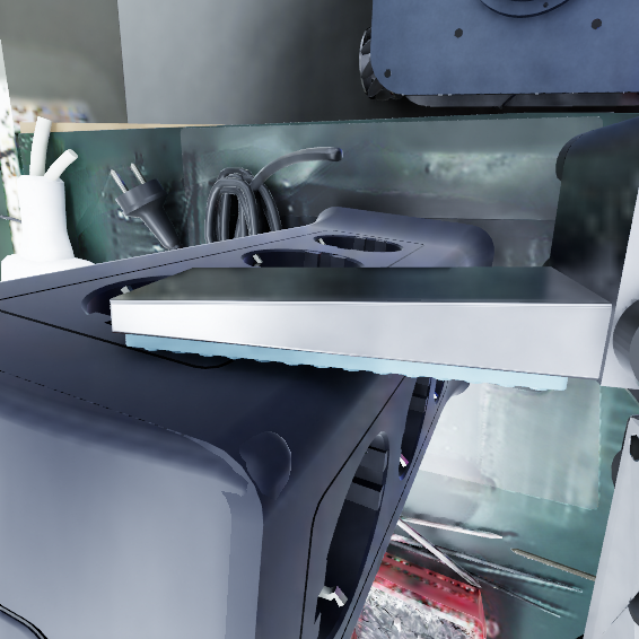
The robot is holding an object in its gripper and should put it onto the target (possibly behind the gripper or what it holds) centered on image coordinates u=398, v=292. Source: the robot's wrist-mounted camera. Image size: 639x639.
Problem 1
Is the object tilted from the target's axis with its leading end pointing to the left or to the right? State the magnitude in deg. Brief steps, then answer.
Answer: Leading end at [390, 300]
50 mm back along its center line: [363, 323]
If it were straight, that would be at [356, 327]
The difference has a component of 7.2 px to the right
At about 1.91 px/mm, that's 7.2 / 1.91 = 3.8 mm
Its tail end leans asin(3.8 / 50) = 4° that way, so its leading end points to the left
=> 4° left
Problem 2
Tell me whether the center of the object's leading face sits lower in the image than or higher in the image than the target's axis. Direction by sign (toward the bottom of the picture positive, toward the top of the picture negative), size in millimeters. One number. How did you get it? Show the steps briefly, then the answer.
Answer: Leading end at [390, 300], target at [398, 292]
Gap along the axis ≈ 18.0 mm
Pushed straight on, it lands at [400, 293]
Its miss has a component of 0.3 px toward the bottom of the picture
Scale that way ≈ 1.54 px/mm
Offset = 0.3 / 1.54 = 0.2 mm
=> +0.2
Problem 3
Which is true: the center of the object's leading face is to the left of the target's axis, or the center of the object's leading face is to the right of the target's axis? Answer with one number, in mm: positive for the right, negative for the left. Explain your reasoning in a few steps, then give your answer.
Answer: Leading end at [390, 300], target at [398, 292]
Gap along the axis ≈ 18.0 mm
Pushed straight on, it lands at [400, 293]
Its miss has a component of 1.6 px to the right
Scale that way ≈ 1.53 px/mm
Offset = 1.6 / 1.53 = 1.0 mm
=> +1.0
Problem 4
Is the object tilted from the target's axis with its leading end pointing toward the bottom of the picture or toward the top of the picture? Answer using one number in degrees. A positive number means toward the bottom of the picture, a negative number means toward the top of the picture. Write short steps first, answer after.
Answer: Leading end at [390, 300]
50 mm back along its center line: [363, 323]
If it were straight, that would be at [356, 327]
The difference has a component of 5.5 px toward the top of the picture
At about 1.96 px/mm, that's 5.5 / 1.96 = 2.8 mm
Its tail end leans asin(2.8 / 50) = 3° that way, so its leading end points toward the bottom of the picture
=> +3
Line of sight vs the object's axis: 20°
